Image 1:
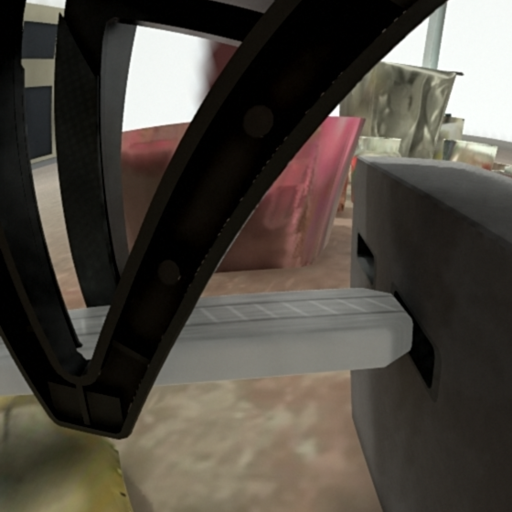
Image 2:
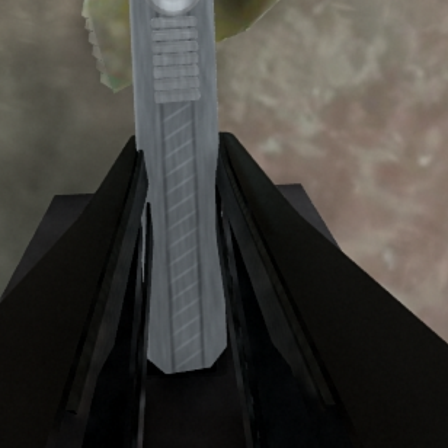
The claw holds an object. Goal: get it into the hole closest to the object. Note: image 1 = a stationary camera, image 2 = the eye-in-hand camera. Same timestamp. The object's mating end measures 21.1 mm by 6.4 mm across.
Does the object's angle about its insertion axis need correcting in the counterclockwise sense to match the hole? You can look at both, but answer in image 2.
No.
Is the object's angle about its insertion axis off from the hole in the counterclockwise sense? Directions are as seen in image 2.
Yes.
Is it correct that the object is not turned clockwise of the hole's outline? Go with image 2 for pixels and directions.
Yes
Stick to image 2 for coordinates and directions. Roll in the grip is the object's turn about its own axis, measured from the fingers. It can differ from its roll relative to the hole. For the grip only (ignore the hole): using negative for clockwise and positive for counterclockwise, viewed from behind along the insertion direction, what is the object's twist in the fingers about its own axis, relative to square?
5°
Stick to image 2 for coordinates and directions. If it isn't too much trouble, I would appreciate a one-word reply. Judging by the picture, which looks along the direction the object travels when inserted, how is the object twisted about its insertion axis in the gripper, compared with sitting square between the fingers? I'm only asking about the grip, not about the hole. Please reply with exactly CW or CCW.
CCW
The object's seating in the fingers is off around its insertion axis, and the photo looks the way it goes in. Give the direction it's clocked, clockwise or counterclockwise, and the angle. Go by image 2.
counterclockwise, 5°
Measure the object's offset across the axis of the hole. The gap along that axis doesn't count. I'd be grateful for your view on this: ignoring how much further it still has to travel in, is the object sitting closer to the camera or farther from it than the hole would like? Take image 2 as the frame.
closer
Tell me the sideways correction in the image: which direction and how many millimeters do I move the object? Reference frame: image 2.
Left, 2.9 mm
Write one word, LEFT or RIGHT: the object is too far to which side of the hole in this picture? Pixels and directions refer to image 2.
RIGHT
